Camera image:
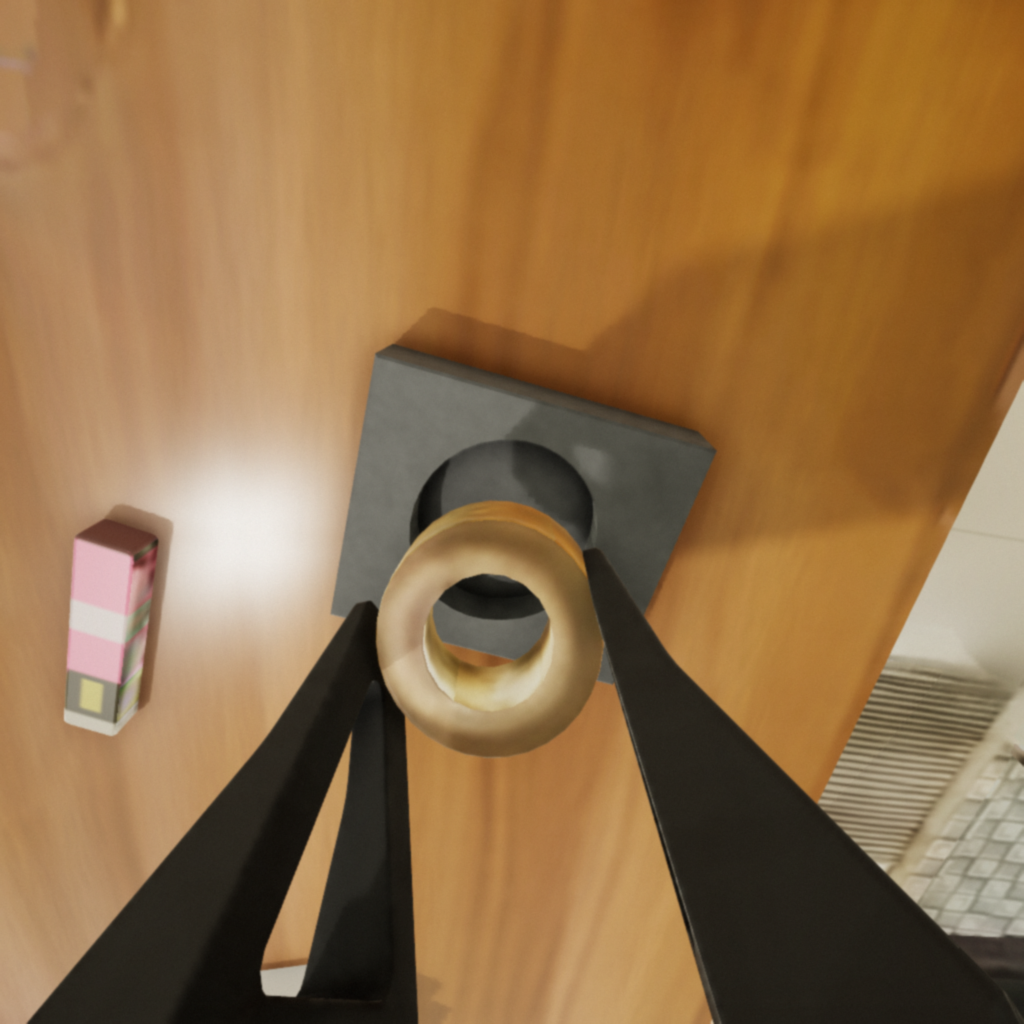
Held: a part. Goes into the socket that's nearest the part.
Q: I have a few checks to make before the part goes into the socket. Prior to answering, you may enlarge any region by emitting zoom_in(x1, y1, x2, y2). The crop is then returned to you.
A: zoom_in(250, 360, 680, 790)
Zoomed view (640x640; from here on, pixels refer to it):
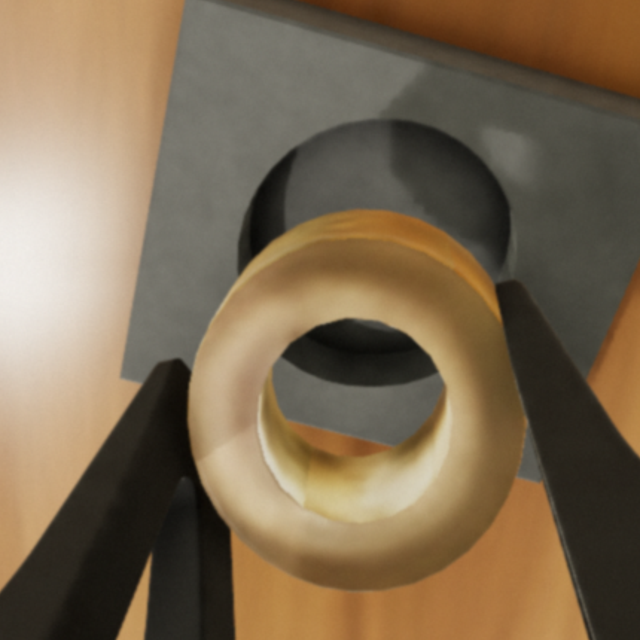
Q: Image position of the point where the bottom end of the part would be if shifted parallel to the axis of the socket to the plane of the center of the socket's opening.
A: [369, 275]
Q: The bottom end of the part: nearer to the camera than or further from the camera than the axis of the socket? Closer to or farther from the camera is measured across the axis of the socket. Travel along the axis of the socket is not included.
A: further
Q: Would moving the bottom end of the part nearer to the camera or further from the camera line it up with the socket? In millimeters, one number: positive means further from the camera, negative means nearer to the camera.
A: -2.7
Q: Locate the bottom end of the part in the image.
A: [357, 370]
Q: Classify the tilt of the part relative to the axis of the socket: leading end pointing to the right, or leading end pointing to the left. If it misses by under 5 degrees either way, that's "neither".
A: neither
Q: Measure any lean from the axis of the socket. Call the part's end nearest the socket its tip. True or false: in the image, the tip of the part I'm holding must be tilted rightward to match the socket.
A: False
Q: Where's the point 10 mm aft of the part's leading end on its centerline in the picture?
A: [348, 399]
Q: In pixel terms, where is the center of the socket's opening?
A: [374, 262]
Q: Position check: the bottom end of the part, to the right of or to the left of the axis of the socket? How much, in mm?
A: 0.6 mm left
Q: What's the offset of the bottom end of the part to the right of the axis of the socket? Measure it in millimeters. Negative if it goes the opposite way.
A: -0.6
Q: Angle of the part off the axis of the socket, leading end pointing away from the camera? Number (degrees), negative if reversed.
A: 11
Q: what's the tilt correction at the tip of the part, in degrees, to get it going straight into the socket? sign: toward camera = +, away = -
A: +11°
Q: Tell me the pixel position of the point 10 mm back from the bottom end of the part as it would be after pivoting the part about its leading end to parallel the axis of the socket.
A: [351, 413]
